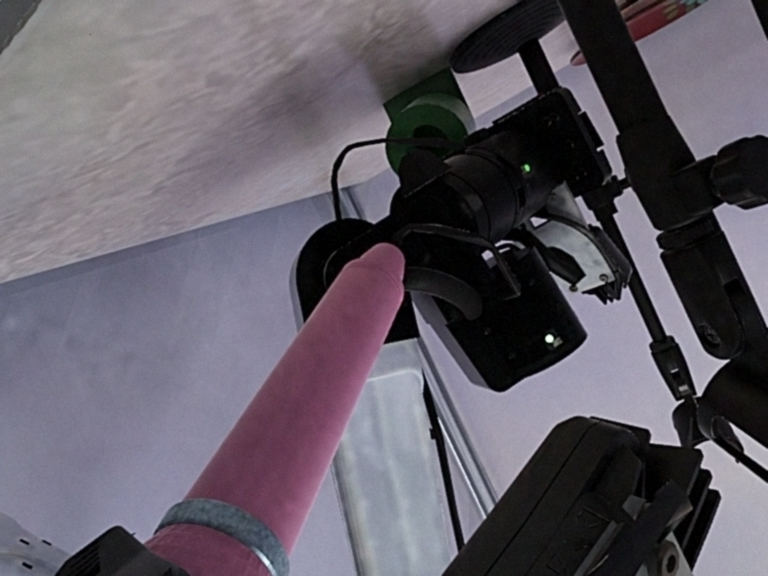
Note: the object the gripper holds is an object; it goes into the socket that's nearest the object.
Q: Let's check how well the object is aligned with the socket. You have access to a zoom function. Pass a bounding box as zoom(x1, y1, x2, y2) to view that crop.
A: zoom(240, 70, 590, 420)
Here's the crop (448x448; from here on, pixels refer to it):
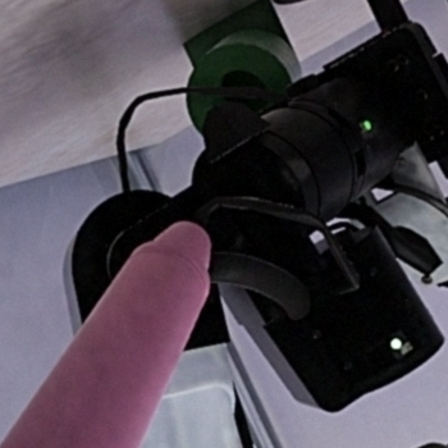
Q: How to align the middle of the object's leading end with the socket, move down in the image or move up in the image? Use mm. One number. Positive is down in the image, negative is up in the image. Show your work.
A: Leading end at (188, 240), socket at (239, 99)
Gap along the axis ≈ 208.0 mm
Pushed straight in, it lands at (258, 116)
Its miss has a component of 16.4 px down in the image
Scale that way ≈ 1.73 px/mm
Offset = 16.4 / 1.73 = 9.5 mm
So: -9.5
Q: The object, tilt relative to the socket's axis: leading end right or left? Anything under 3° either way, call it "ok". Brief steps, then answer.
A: Leading end at (188, 240)
50 mm back along its center line: (147, 316)
If it were straight, that would be at (157, 295)
The difference has a component of 10.9 px left
At about 3.1 px/mm, that's 10.9 / 3.1 = 3.5 mm
Its tail end leans asin(3.5 / 50) = 4° that way, so its leading end points right
So: Right
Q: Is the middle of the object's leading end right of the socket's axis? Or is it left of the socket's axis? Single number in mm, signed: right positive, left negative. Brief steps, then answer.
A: Leading end at (188, 240), socket at (239, 99)
Gap along the axis ≈ 208.0 mm
Pushed straight in, it lands at (258, 116)
Its miss has a component of 20.0 px right
Scale that way ≈ 1.72 px/mm
Offset = 20.0 / 1.72 = 11.6 mm
So: 11.6
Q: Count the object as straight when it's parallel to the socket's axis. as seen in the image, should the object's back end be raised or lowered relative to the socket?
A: it should be raised.
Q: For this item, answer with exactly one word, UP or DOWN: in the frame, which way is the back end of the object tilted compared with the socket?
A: DOWN
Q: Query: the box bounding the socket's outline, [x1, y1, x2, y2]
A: [211, 70, 267, 127]
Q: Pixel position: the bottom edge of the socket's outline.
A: (238, 127)
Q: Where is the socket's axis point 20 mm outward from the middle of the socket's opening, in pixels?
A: (234, 106)
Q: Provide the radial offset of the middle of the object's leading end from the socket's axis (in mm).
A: 15.0 mm
